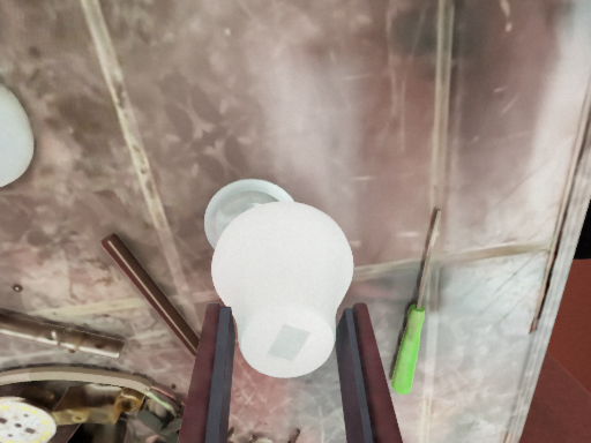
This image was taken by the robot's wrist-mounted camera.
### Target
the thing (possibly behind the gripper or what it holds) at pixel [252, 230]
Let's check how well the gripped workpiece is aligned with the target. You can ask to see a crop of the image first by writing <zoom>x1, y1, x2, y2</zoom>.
<zoom>140, 150, 400, 410</zoom>
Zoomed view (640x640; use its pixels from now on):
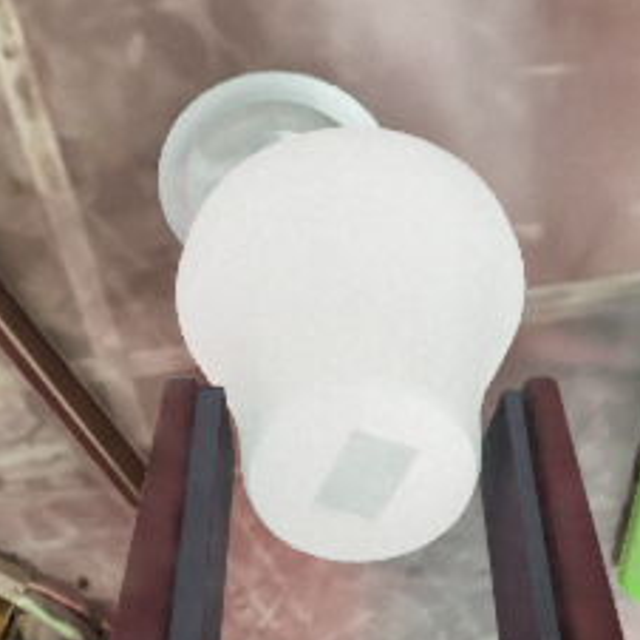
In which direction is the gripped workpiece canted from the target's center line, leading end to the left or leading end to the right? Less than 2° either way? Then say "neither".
neither
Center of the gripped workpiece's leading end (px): (351, 276)
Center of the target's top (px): (277, 198)
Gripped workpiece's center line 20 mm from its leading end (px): (355, 346)
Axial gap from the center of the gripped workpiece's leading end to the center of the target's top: 3.0 cm
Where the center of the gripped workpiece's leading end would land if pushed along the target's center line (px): (347, 204)
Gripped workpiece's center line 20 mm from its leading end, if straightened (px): (354, 343)
